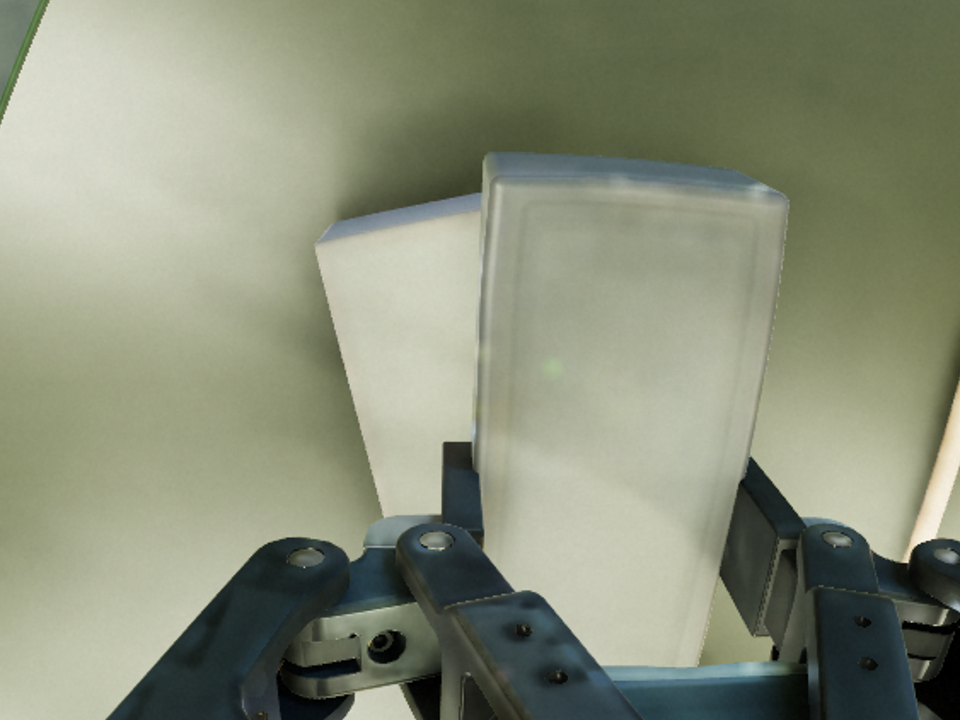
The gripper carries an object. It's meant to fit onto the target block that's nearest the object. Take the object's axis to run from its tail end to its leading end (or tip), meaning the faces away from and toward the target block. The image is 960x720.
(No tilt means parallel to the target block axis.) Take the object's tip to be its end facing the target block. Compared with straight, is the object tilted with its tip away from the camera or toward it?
It's tilted with its tip toward the camera.
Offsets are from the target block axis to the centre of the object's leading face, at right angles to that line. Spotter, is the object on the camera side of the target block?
Yes
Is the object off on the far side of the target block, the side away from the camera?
No
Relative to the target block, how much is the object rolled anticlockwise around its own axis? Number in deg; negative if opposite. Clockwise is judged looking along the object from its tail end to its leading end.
-12.8
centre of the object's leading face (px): (585, 452)
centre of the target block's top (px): (469, 467)
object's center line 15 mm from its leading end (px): (595, 486)
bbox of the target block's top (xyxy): [313, 203, 591, 670]
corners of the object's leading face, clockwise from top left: (483, 148), (737, 167), (649, 671), (457, 669)
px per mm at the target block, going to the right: 4.0
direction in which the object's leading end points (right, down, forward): [0.04, -0.44, 0.90]
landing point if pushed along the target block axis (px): (571, 409)
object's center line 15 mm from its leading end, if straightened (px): (595, 484)
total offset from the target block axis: 29.3 mm
